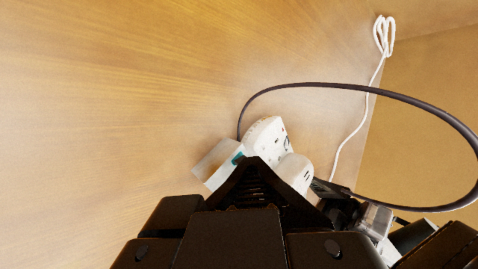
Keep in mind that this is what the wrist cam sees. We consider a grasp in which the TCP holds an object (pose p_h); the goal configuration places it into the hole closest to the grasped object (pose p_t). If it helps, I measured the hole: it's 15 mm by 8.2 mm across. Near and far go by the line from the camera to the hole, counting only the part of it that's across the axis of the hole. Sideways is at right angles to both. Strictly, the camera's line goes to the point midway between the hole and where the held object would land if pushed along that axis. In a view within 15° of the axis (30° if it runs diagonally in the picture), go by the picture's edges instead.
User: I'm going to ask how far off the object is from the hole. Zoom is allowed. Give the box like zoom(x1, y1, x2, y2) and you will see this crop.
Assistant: zoom(180, 90, 280, 190)
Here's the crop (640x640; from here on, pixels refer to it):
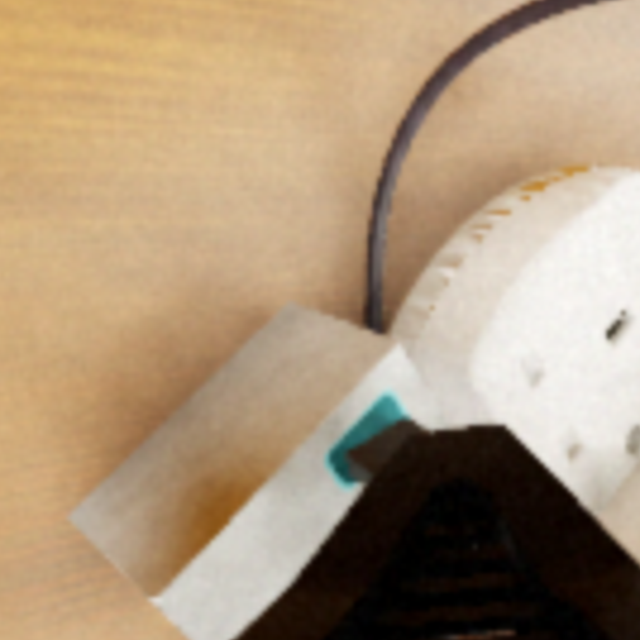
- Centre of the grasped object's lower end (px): (378, 445)
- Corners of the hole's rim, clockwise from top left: (388, 389), (409, 422), (348, 490), (325, 457)
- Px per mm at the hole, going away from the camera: 4.6
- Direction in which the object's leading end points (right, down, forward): [-0.58, -0.27, 0.77]
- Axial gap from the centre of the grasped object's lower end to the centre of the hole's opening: 4.9 mm
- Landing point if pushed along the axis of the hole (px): (359, 435)

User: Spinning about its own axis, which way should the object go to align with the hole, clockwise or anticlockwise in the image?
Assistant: It should go anticlockwise.

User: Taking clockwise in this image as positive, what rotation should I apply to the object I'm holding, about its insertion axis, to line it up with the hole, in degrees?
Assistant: -16°

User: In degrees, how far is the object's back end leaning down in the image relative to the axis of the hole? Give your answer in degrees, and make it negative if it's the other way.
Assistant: 6

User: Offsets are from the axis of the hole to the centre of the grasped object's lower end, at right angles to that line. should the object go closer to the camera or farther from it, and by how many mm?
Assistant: farther from the camera, 2.2 mm

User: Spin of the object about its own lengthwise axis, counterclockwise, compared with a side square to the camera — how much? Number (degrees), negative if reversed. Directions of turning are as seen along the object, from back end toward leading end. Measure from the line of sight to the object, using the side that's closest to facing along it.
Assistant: -32
